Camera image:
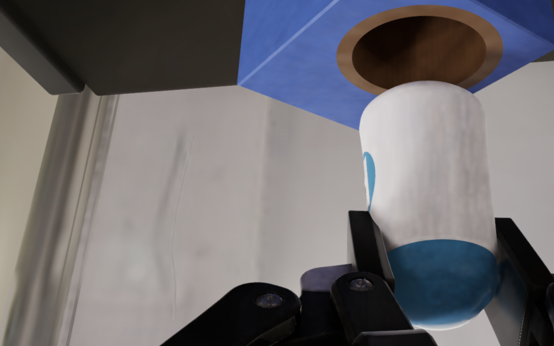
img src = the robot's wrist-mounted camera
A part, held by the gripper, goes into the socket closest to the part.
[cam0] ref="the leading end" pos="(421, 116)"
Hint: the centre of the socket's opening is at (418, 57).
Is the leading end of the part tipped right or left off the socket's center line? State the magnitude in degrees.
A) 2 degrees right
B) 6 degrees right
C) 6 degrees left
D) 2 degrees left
D

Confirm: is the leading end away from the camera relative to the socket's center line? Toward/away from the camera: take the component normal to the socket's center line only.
Yes

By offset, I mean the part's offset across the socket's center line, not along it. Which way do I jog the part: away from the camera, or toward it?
toward

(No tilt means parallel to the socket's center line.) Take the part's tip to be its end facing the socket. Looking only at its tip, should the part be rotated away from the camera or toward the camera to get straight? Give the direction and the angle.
Toward the camera, 9°

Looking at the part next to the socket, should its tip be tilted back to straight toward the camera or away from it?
Its tip should be tilted back toward the camera.
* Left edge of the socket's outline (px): (352, 61)
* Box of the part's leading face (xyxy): [361, 76, 481, 150]
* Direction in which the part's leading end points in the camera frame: [0.01, -0.82, 0.57]
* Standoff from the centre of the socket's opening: 14.2 mm
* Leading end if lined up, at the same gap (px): (420, 101)
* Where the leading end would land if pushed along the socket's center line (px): (419, 73)
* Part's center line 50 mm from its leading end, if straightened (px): (428, 294)
